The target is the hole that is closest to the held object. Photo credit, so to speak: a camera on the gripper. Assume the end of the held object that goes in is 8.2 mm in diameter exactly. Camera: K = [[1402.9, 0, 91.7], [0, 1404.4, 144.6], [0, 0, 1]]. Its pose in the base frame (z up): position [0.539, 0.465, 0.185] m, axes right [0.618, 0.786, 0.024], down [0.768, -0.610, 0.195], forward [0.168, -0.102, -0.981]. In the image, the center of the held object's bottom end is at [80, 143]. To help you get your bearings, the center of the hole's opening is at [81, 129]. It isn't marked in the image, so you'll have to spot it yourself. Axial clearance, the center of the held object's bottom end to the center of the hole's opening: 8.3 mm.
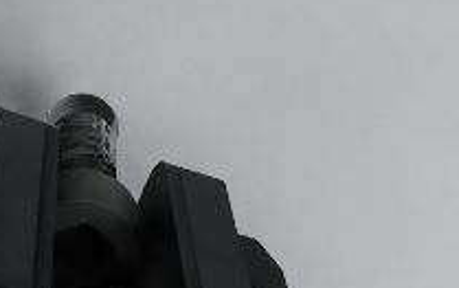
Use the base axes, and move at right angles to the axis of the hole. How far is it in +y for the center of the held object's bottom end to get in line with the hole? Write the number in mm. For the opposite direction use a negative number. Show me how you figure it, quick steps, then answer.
Move right ≈ 0.2 mm, along [0.62, 0.79, 0.00]
Move down in the image ≈ -0.1 mm, along [0.79, -0.62, 0.00]
y: 0.2 × 0.79 + -0.1 × -0.62 = 0.2 mm
Answer: 0.2

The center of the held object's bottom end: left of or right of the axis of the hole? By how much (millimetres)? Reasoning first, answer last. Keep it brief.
Leading end at [80, 143], hole at [81, 129]
Gap along the axis ≈ 8.3 mm
Pushed straight in, it lands at [79, 130]
Its miss has a component of 1.8 px left
Scale that way ≈ 8.09 px/mm
Offset = 1.8 / 8.09 = 0.2 mm
Answer: Left, 0.2 mm

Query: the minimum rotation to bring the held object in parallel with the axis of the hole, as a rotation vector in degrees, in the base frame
[-9, -9, 0]

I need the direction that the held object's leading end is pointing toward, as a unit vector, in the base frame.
[-0.16, 0.15, -0.98]

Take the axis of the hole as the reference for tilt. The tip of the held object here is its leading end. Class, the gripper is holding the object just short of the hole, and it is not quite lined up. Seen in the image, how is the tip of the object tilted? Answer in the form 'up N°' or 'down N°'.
up 13°

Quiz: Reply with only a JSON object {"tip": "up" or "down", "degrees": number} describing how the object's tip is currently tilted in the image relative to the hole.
{"tip": "up", "degrees": 13}

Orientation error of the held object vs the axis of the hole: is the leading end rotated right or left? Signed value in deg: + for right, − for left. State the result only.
1

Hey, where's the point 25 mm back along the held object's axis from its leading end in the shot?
[78, 242]

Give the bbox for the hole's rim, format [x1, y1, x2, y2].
[45, 93, 117, 164]

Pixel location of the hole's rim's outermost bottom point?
[81, 164]

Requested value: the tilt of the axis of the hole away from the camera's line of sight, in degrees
11°

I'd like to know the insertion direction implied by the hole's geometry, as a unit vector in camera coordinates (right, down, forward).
[-0.02, -0.19, 0.98]

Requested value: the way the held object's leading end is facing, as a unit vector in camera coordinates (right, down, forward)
[0.00, -0.41, 0.91]

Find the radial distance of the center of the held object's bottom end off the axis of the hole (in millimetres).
0.3 mm

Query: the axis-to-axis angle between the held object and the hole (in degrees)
13°
